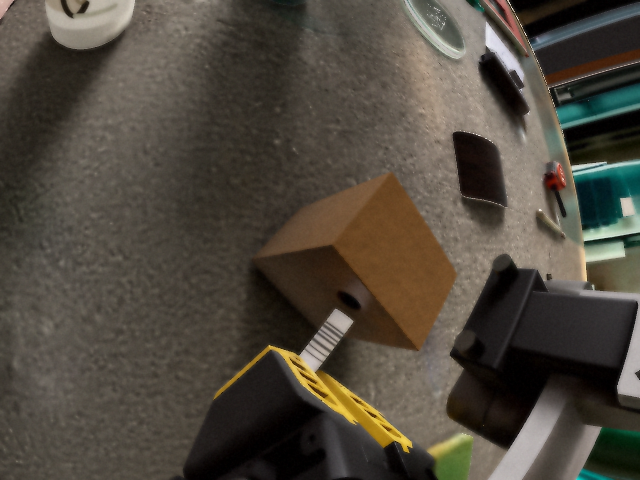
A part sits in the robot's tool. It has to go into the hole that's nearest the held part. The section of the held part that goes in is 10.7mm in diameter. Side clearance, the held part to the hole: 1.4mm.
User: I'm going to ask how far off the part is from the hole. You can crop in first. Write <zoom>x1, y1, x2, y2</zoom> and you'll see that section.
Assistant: <zoom>300, 280, 400, 380</zoom>
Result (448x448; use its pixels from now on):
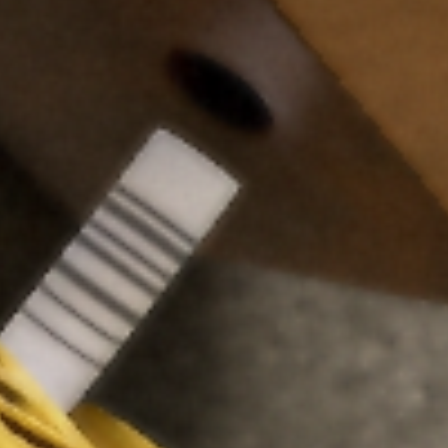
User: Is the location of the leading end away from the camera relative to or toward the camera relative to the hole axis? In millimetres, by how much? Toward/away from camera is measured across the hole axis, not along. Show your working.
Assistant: Leading end at (198, 157), hole at (218, 92)
Gap along the axis ≈ 5.5 mm
Pushed straight in, it lands at (226, 118)
Its miss has a component of 16.6 px away from the camera
Scale that way ≈ 3.54 px/mm
Offset = 16.6 / 3.54 = 4.7 mm
So: Away, 4.7 mm
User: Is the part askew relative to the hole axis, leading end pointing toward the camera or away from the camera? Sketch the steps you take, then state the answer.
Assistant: If it were straight, the part would be seen about 70° from end-on
It's seen about 85° from end-on
Its rear end leans 85 - 70 = 15° away from the camera, so its leading end points toward the camera
So: Toward
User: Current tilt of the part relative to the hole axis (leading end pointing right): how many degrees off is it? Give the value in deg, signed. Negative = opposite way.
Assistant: +1
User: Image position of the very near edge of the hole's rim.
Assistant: (232, 70)
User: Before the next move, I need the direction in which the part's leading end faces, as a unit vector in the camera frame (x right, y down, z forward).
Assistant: [0.60, -0.76, 0.23]
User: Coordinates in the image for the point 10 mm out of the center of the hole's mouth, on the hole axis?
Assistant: (165, 165)
